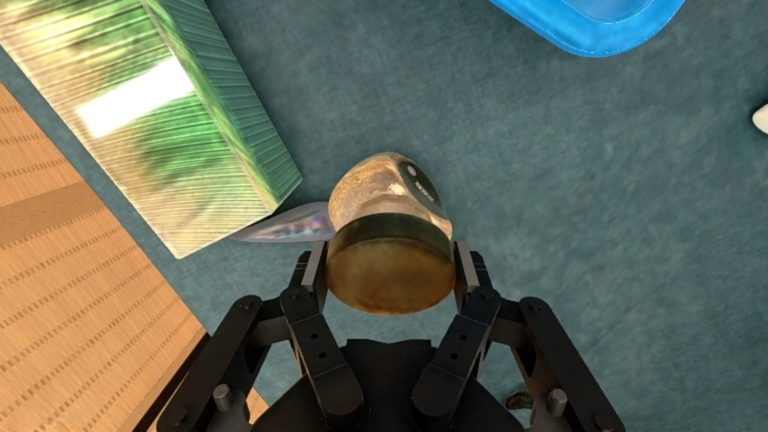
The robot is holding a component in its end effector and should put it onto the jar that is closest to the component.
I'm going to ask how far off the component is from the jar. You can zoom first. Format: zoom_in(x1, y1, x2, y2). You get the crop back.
zoom_in(230, 50, 510, 330)
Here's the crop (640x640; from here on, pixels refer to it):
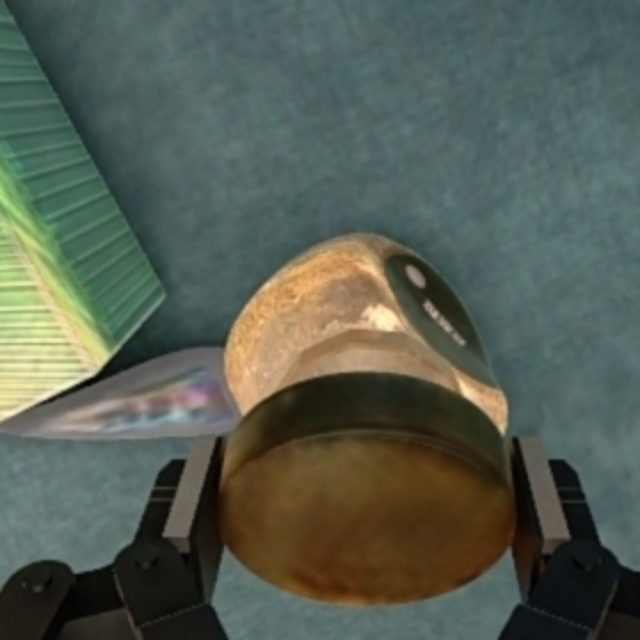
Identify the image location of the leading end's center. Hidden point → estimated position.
(366, 468)
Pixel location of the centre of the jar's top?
(370, 443)
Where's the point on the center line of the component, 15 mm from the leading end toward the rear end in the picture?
(366, 522)
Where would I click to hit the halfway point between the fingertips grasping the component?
(367, 470)
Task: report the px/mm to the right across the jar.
3.6
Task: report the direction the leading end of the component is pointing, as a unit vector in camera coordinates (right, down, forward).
[0.02, -0.71, 0.71]
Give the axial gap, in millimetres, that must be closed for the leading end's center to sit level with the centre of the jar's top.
36.4 mm
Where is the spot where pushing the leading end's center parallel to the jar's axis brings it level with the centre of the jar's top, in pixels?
(365, 411)
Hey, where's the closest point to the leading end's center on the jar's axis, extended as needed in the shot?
(371, 505)
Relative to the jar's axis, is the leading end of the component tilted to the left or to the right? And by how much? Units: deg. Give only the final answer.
Right, 1°
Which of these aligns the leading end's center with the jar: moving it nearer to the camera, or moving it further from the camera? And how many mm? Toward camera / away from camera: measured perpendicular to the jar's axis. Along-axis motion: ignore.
Further, 9.7 mm
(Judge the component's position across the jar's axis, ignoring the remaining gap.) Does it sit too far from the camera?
No.
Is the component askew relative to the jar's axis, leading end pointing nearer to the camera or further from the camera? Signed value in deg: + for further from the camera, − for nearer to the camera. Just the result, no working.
-26
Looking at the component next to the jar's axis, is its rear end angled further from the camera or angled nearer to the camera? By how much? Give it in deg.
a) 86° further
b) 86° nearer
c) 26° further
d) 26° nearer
c
